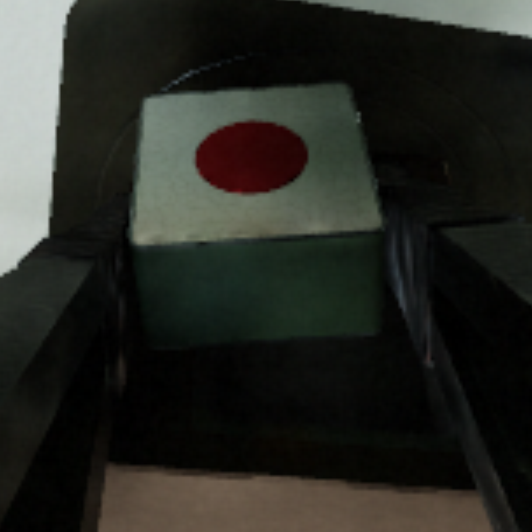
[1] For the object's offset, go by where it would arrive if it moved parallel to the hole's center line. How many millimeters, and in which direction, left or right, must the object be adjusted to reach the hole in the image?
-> 13.4 mm, right
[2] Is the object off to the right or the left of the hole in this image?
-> The left
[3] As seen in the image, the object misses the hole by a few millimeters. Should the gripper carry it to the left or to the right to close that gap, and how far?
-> To the right, 13.4 mm
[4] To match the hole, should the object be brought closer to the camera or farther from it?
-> Closer
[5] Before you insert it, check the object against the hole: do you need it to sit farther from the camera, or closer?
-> Closer
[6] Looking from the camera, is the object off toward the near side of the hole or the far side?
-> Far side
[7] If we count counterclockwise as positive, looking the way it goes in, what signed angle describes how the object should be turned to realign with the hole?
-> -3°
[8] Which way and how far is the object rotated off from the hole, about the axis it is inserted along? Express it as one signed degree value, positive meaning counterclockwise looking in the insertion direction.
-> +3°
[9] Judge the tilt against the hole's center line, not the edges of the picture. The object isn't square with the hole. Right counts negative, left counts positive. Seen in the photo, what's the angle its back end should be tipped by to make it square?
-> -9°
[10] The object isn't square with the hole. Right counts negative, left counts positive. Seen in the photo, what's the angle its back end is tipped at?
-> 9°
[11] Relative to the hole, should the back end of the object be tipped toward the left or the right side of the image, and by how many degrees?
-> Toward the right side, 9 degrees
